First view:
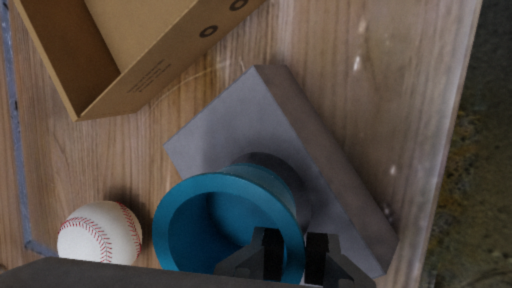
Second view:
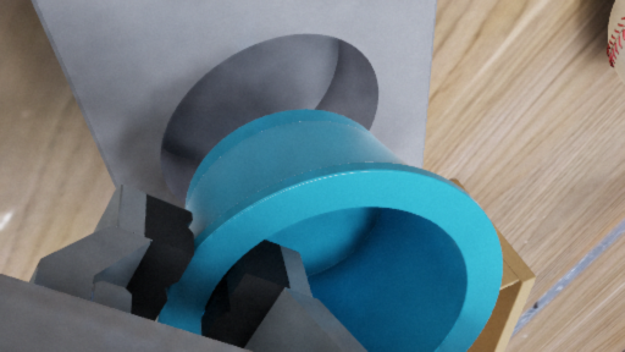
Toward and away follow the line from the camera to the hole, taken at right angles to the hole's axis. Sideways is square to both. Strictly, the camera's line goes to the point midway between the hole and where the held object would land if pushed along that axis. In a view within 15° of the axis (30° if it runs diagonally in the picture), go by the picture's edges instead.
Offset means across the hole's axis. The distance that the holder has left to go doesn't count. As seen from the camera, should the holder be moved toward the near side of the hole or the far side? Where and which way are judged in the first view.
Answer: far
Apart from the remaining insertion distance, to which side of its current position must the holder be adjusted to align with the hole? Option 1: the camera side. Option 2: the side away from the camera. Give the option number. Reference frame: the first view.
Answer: 2
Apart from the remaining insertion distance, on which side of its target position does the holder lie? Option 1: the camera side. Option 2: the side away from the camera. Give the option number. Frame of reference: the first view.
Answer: 1
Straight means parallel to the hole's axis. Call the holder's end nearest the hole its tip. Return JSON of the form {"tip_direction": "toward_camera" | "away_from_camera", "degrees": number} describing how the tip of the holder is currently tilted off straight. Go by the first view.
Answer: {"tip_direction": "away_from_camera", "degrees": 8}
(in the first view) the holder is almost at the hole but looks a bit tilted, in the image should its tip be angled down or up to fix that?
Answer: its tip should be angled down.
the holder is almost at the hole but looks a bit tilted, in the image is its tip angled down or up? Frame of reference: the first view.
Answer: its tip is angled up.
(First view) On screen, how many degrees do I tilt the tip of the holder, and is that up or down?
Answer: 14°, down
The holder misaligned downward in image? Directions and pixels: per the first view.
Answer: No
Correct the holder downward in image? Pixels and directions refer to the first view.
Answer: Yes
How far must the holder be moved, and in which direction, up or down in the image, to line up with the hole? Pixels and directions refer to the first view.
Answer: 2 mm down
